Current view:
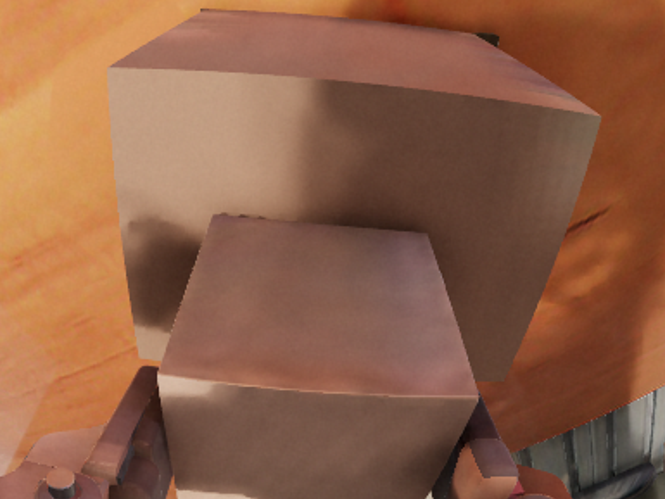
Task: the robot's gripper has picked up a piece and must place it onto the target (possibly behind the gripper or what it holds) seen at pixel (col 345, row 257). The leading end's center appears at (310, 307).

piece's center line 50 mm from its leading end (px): (306, 446)
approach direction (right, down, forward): [0.05, -0.47, 0.88]
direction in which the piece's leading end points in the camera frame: [0.05, -0.47, 0.88]
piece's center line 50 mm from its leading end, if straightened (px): (306, 446)
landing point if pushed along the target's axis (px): (310, 305)
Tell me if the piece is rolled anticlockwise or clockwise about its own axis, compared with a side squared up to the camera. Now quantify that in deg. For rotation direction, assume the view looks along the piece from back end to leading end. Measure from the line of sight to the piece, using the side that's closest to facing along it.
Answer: clockwise, 5°
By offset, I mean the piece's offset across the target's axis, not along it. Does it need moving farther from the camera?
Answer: No.
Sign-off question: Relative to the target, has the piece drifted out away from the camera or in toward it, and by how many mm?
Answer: Out away from the camera, 17 mm
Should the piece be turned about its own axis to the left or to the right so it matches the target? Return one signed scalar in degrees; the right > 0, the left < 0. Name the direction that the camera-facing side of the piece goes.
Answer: -1
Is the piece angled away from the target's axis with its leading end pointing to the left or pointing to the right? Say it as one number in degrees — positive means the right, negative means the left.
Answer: 0
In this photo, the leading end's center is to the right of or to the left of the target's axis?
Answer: left
